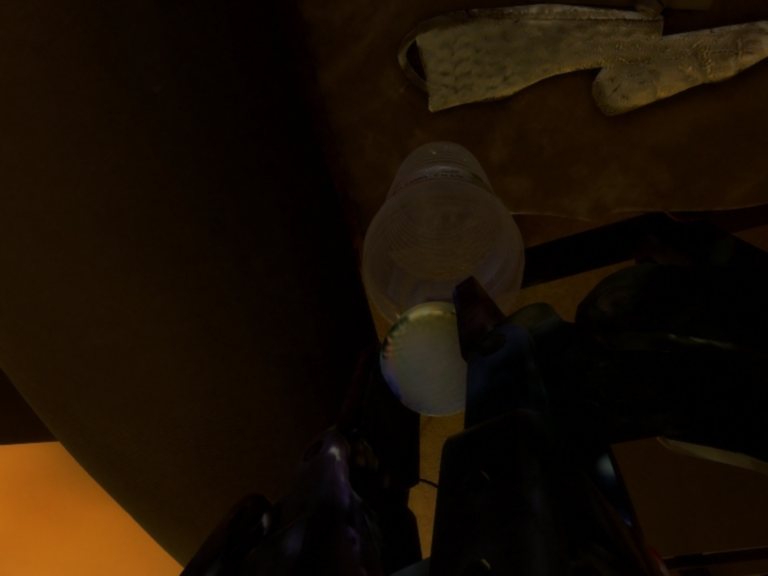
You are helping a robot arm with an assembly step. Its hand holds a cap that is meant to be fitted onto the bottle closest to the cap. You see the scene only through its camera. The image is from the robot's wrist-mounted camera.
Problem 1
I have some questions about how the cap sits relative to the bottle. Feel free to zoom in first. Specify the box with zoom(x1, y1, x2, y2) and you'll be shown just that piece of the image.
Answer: zoom(330, 250, 530, 450)
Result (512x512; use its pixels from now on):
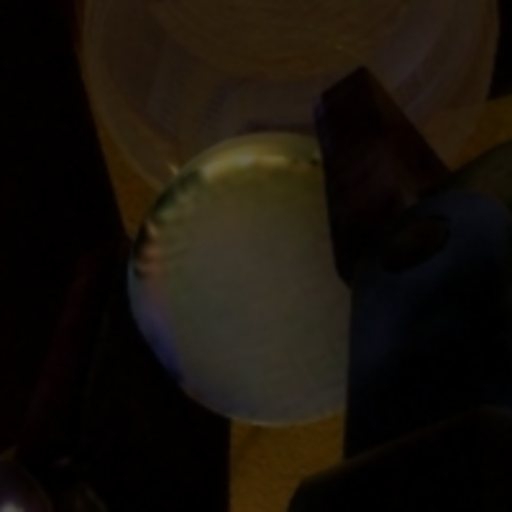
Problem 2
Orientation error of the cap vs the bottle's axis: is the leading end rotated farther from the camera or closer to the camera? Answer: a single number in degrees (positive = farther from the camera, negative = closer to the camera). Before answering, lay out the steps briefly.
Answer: Leading end at x=277, y=263
10 mm back along its center line: x=263, y=293
If it were straight, that would be at x=278, y=322
The difference has a component of 24.9 px closer to the camera
At about 8.04 px/mm, that's 24.9 / 8.04 = 3.1 mm
Its back end leans asin(3.1 / 10) = 18° that way, so its leading end points farther from the camera
Answer: 18
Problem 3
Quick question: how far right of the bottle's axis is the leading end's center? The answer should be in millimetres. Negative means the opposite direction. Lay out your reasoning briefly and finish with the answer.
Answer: Leading end at x=277, y=263, bottle at x=290, y=186
Gap along the axis ≈ 15.2 mm
Pushed straight on, it lands at x=276, y=189
Its miss has a component of 14.0 px left
Scale that way ≈ 8.32 px/mm
Offset = 14.0 / 8.32 = 1.7 mm
Answer: -1.7
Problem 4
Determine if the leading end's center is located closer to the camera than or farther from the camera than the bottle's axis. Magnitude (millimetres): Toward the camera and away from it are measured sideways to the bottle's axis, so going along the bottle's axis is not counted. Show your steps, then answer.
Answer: Leading end at x=277, y=263, bottle at x=290, y=186
Gap along the axis ≈ 15.2 mm
Pushed straight on, it lands at x=276, y=189
Its miss has a component of 2.3 px farther from the camera
Scale that way ≈ 7.04 px/mm
Offset = 2.3 / 7.04 = 0.3 mm
Answer: farther, 0.3 mm
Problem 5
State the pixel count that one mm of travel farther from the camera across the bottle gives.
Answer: 7.1
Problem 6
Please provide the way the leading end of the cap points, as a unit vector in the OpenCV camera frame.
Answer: [0.26, -0.15, 0.95]
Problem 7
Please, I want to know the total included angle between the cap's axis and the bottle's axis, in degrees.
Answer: 20 degrees
